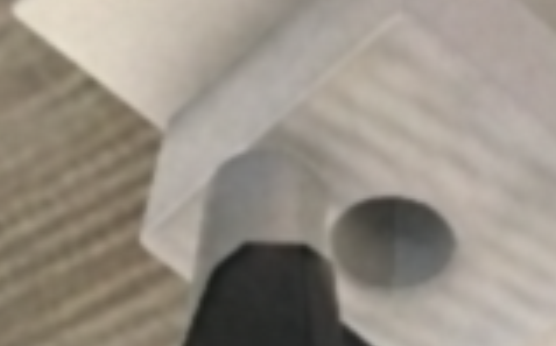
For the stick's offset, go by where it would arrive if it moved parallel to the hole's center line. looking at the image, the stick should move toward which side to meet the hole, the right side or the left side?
the right side

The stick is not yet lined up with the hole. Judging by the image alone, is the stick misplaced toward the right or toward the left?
Toward the left

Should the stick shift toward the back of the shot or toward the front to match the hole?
Toward the back

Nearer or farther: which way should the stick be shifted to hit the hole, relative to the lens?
Farther
